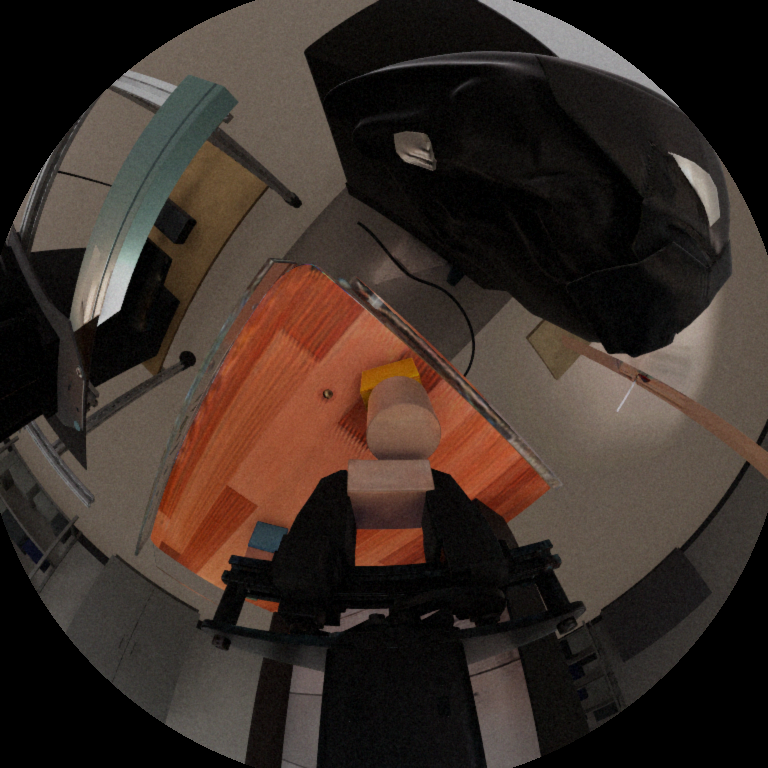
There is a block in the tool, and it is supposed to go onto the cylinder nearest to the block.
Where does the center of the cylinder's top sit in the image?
x=404, y=437

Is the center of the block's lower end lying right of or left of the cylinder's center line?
left

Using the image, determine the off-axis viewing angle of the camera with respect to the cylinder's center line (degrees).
33

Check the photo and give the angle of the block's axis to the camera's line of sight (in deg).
54

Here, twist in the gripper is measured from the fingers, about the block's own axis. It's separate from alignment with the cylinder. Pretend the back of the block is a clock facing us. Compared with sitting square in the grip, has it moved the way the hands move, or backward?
It has moved the way the hands move, 6°.

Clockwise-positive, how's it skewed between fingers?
+6°

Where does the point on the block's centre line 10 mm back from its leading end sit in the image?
x=387, y=502

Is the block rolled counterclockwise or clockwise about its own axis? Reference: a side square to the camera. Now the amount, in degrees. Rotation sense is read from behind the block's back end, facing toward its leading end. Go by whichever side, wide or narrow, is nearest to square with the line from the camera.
6° clockwise

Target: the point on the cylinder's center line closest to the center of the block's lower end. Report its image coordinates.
x=405, y=444

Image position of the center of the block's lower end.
x=386, y=482

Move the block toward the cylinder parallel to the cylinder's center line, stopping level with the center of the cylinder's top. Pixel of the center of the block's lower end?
x=386, y=475

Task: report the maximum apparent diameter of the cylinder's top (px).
76

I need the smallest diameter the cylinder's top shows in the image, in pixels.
63

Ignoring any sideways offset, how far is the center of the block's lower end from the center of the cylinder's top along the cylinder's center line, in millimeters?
4 mm

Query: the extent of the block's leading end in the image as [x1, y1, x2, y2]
[347, 457, 429, 501]

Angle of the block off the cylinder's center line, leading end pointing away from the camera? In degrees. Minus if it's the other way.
-12

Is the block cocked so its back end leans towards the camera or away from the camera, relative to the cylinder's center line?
away

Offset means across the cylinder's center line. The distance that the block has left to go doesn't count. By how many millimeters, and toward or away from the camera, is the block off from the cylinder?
18 mm away from the camera.

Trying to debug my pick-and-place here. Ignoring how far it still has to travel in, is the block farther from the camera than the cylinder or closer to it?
Farther
